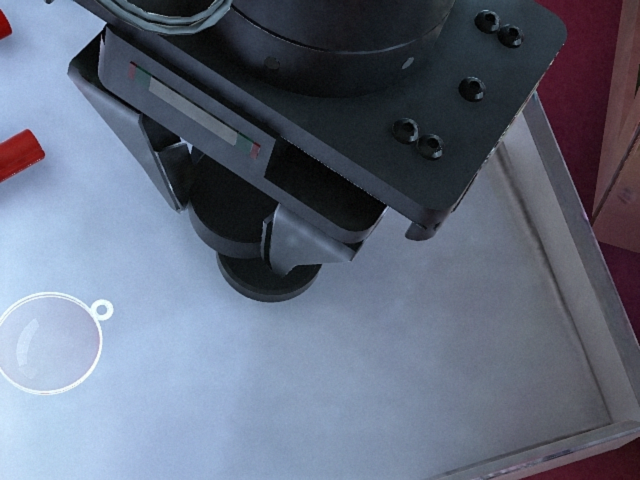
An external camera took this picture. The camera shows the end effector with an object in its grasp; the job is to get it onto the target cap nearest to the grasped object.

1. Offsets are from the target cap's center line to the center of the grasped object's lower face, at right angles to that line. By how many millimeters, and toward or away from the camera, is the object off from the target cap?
7 mm away from the camera.
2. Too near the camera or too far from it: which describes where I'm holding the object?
Too far from it.
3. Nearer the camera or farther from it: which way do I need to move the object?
Nearer the camera.
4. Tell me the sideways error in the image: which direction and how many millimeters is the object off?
Left, 9 mm
